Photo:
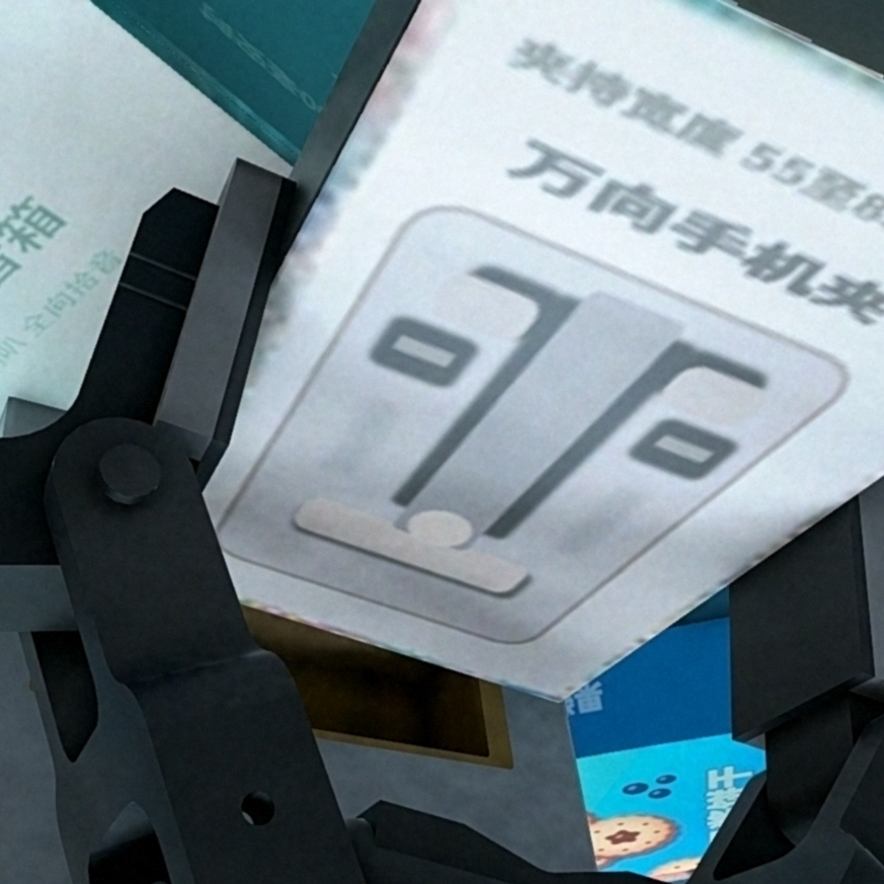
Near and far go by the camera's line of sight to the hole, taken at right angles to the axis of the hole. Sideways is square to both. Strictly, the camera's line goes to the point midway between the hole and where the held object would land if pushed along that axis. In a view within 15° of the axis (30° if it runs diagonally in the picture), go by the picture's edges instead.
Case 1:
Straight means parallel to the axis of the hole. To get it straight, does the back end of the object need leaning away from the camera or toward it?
Away from the camera

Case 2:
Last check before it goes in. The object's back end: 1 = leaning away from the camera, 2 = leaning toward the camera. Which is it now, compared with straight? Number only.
2

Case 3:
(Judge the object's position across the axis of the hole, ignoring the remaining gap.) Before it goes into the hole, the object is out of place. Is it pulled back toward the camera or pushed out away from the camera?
Pushed out

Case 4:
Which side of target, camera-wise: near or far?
Far.

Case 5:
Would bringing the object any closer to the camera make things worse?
No

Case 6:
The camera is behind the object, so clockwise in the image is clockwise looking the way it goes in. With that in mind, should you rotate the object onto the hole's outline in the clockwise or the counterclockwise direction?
Rotate it in the counterclockwise direction.

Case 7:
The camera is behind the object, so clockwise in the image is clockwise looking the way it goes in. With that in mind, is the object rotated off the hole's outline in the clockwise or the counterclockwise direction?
It's rotated off in the clockwise direction.

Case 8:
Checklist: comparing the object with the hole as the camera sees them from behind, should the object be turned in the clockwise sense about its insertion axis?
No
